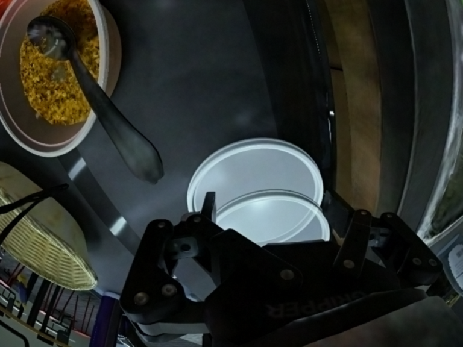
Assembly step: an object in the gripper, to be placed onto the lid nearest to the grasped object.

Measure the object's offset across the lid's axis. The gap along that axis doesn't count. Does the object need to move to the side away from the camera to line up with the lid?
No

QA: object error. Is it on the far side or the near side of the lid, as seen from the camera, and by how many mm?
Far side, 36.4 mm

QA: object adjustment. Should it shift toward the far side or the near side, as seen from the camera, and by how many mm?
Near side, 36.4 mm

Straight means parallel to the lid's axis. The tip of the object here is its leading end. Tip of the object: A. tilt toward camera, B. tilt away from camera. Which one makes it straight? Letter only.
A

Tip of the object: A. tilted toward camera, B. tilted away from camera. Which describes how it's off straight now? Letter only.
B
